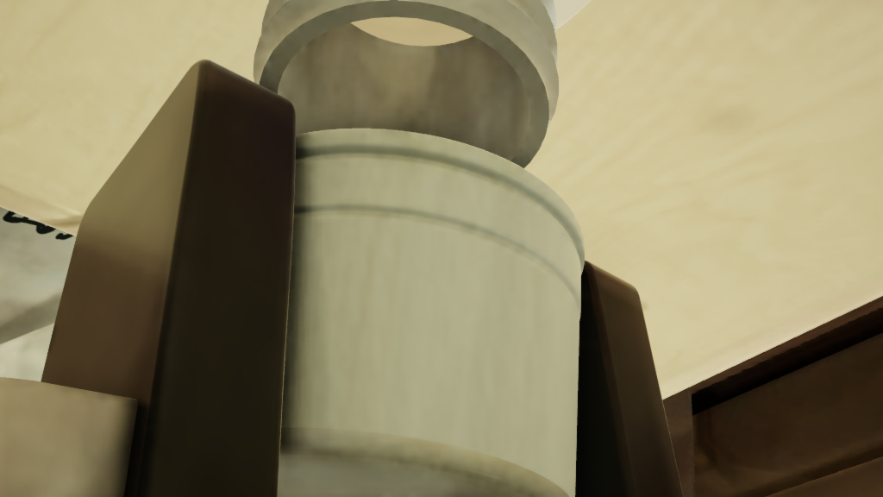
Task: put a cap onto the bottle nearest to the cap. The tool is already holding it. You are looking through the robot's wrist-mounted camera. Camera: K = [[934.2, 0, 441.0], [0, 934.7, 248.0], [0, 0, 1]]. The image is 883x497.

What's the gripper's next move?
Tilt the cap's back end 6° toward the camera, pivoting on its leading end. Shift the cap 5.5 mm toward the camera. Then slide it straight on.
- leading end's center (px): [393, 242]
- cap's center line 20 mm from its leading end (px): [365, 473]
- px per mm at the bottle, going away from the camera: 8.1
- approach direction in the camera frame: [0.05, -0.81, 0.59]
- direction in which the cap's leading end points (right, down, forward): [0.08, -0.86, 0.50]
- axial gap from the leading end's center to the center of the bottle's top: 9.4 mm
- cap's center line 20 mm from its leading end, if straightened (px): [372, 463]
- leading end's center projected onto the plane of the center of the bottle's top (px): [401, 159]
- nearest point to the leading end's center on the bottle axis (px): [395, 201]
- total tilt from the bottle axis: 6°
